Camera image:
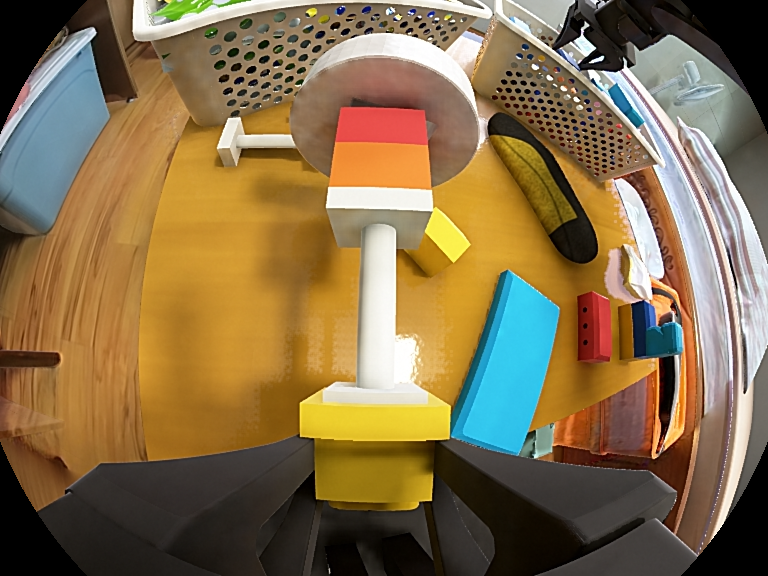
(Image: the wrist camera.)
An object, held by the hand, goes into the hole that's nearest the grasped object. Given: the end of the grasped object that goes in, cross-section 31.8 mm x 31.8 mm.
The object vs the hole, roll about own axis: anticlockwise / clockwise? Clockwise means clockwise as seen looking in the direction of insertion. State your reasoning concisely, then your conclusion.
Across its leading end, its midline runs from (343, 134) to (419, 137)
Matched to the hole, that would run from (344, 127) to (416, 144)
So it's rolled about 16° anticlockwise
Answer: anticlockwise

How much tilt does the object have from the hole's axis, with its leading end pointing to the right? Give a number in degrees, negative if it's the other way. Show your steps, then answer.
Leading end at (381, 135)
50 mm back along its center line: (378, 241)
If it were straight, that would be at (366, 237)
The difference has a component of 12.8 px to the right
At about 2.96 px/mm, that's 12.8 / 2.96 = 4.3 mm
Its tail end leans asin(4.3 / 50) = 5° that way, so its leading end points to the left
Answer: -5

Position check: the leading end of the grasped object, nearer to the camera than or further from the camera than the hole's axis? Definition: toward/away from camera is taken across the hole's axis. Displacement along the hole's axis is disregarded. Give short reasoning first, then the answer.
Leading end at (381, 135), hole at (382, 139)
Gap along the axis ≈ 4.3 mm
Pushed straight in, it lands at (382, 129)
Its miss has a component of 10.4 px nearer to the camera
Scale that way ≈ 1.61 px/mm
Offset = 10.4 / 1.61 = 6.5 mm
Answer: nearer

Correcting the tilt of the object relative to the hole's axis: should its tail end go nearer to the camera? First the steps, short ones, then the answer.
If it were straight, the object would be seen about 43° from end-on
It's seen about 46° from end-on
Its tail end leans 46 - 43 = 3° further from the camera, so its leading end points nearer to the camera
Answer: yes

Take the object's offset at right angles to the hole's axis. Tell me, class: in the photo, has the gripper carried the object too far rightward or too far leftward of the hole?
It has carried it too far leftward.

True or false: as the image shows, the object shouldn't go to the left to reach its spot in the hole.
True
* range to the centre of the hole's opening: 13.4 cm
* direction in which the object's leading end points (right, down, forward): [0.02, -0.97, 0.24]
